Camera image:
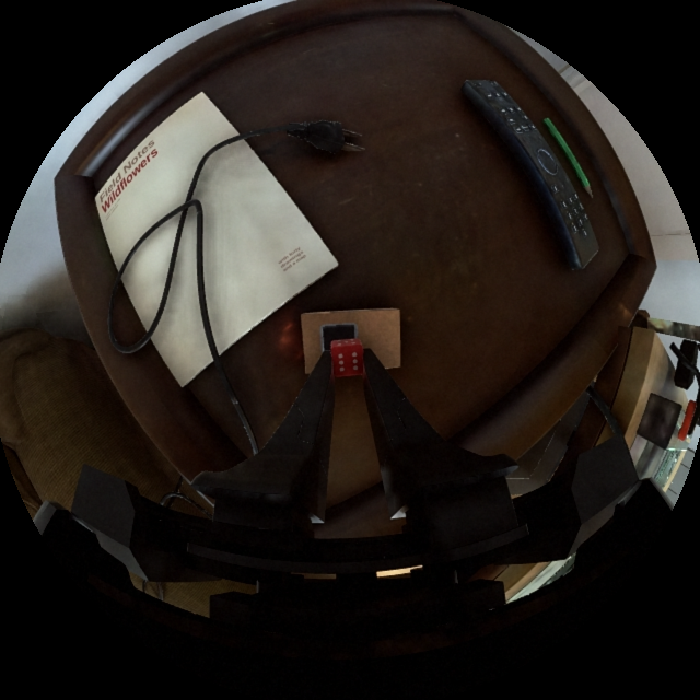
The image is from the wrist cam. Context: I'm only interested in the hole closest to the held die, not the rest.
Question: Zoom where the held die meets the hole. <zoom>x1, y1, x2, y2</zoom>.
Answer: <zoom>290, 290, 400, 400</zoom>
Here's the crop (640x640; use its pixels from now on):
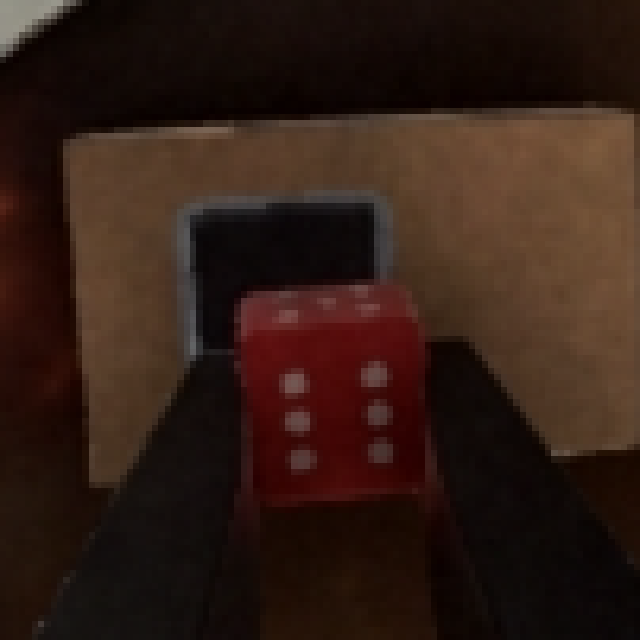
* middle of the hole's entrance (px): [288, 303]

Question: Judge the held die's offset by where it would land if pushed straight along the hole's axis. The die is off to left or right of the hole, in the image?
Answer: Right

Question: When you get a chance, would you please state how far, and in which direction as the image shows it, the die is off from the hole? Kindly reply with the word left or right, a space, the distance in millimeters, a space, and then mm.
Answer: right 3.3 mm
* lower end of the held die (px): [328, 365]

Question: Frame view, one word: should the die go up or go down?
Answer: up

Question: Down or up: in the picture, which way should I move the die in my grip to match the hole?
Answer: up
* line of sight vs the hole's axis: 9 degrees
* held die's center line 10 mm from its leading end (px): [335, 401]
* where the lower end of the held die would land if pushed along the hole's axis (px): [327, 361]
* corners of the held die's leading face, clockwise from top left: [236, 291], [405, 275], [416, 435], [253, 451]
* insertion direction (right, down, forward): [-0.06, -0.19, 0.98]

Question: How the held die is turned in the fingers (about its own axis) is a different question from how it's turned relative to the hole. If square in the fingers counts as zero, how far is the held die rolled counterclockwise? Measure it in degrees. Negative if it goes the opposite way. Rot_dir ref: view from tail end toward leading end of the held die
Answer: 2
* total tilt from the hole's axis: 5 degrees
